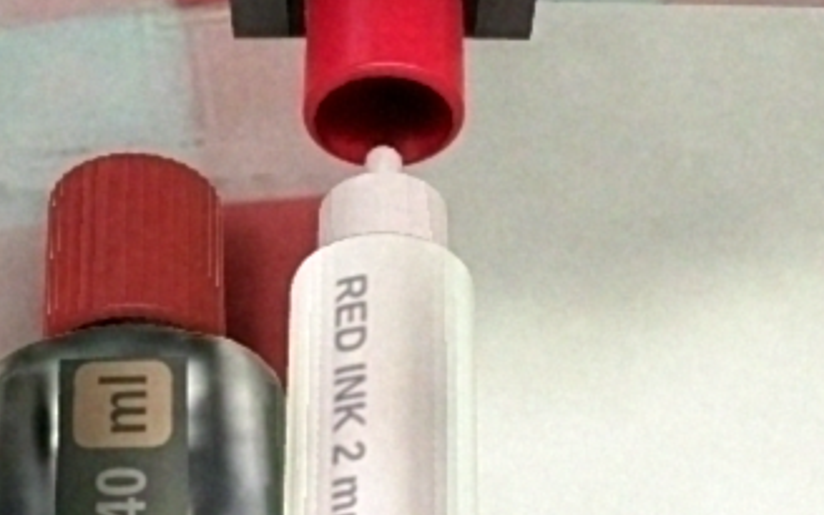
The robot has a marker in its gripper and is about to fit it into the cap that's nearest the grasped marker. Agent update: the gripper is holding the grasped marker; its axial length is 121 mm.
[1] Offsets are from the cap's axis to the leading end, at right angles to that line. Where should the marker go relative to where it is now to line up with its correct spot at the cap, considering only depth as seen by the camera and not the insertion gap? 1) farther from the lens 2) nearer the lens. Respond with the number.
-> 1
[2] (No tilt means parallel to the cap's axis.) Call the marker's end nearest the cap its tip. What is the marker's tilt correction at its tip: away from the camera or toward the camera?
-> The tip needs 5° toward the camera.
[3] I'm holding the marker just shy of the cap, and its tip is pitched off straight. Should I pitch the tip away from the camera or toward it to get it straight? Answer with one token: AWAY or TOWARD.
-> TOWARD
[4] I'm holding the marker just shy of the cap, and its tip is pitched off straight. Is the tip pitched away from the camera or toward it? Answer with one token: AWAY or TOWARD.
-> AWAY
